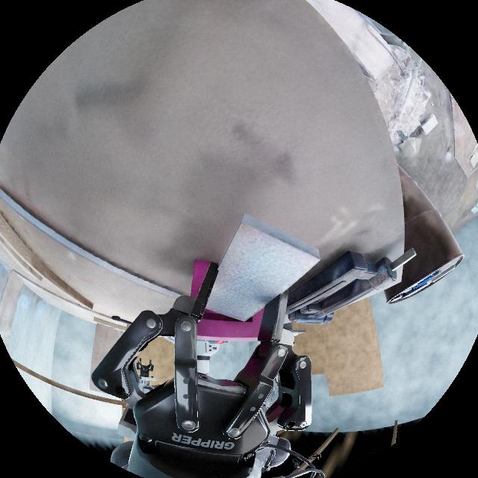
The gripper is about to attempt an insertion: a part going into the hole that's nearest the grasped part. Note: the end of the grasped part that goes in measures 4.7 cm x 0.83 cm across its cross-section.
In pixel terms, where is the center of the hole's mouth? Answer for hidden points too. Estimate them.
(227, 314)

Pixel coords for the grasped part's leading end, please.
(223, 310)

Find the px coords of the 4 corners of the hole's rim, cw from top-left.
(201, 305), (252, 309), (252, 322), (201, 318)

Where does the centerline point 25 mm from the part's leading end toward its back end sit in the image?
(231, 301)

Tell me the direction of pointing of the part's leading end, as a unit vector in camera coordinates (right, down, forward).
[-0.36, 0.64, 0.67]

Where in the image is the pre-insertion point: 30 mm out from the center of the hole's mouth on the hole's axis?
(235, 307)

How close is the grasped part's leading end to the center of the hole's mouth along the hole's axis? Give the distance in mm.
Hard to tell from this far: about 4 to 23 mm. A closer look would settle it.

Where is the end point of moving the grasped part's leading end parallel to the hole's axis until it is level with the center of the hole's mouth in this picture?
(221, 312)

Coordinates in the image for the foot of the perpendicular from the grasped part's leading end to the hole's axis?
(229, 312)

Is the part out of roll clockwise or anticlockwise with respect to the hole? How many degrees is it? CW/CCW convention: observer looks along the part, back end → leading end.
14° clockwise

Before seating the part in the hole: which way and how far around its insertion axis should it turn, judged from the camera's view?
counterclockwise 14°

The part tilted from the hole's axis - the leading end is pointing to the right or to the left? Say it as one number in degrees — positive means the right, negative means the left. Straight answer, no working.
-5

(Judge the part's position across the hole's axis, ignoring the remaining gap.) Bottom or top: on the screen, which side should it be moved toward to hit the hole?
bottom

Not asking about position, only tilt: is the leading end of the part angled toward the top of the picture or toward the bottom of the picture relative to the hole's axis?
down

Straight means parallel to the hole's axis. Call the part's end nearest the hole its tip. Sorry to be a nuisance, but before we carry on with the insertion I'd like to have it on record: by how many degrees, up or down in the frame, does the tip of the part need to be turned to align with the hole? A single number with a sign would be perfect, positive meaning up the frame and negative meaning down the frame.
+6°

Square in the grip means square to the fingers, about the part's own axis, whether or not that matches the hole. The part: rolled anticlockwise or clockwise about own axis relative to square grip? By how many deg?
0°
